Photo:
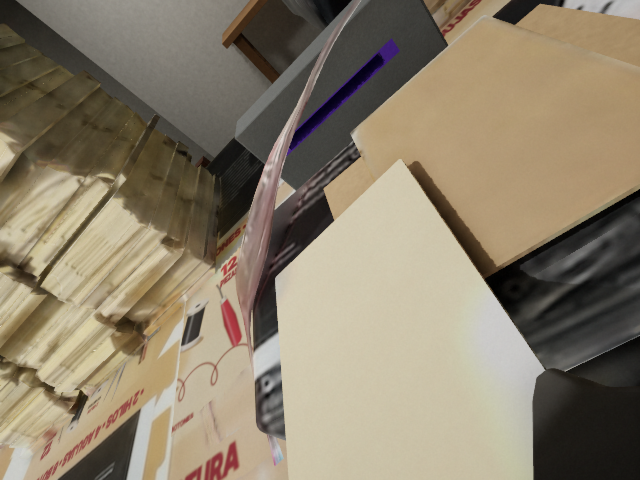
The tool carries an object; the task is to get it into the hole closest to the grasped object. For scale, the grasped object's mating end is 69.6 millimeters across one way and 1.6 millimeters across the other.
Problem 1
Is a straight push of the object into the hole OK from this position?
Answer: No. Roll the object 6 degrees clockwise, as seen from its back end. Shift the object 18.3 mm right and 3.7 mm closer to the camera. Then slide it straight in.
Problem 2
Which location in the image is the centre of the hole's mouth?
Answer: (332, 104)
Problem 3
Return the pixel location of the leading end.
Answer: (332, 224)
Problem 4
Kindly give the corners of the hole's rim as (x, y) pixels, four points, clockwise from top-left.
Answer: (283, 142), (379, 52), (386, 61), (291, 150)
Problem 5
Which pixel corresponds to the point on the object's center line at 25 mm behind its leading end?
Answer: (345, 271)
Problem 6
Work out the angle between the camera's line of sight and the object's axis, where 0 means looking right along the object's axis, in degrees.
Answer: 39
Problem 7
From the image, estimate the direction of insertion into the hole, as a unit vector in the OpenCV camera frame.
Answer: [-0.13, -0.63, 0.76]
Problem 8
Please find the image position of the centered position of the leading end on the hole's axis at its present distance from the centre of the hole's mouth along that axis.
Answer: (376, 200)
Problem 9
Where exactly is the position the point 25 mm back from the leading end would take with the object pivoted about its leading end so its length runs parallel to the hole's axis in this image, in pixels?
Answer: (344, 270)
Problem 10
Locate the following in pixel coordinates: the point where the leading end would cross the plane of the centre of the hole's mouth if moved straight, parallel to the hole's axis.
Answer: (305, 121)
